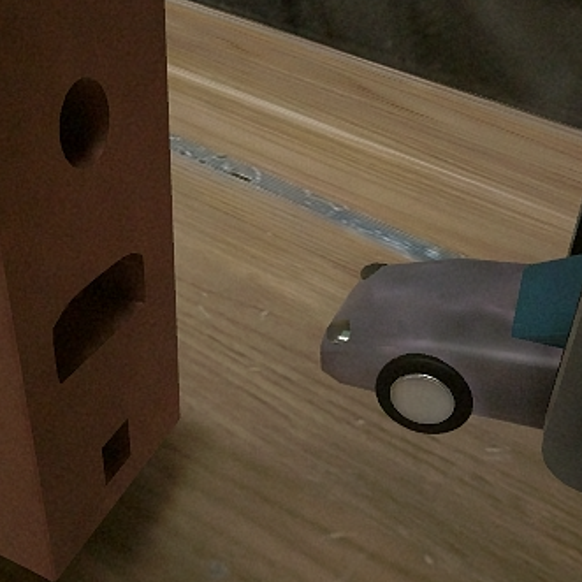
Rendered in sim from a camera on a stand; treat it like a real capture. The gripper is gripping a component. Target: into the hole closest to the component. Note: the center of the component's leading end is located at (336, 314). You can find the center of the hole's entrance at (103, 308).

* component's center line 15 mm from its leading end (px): (450, 333)
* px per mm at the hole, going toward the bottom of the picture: 5.5
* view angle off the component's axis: 77°
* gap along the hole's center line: 41.1 mm
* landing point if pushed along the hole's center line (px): (99, 263)
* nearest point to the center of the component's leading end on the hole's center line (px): (331, 367)
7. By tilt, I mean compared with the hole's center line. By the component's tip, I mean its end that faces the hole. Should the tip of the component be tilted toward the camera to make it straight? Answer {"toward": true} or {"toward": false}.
{"toward": true}
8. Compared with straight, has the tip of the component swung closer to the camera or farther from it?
farther
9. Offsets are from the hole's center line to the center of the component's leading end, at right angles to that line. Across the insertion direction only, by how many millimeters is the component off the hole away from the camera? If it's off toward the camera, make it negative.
-5.2 mm
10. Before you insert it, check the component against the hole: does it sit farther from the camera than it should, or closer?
Closer
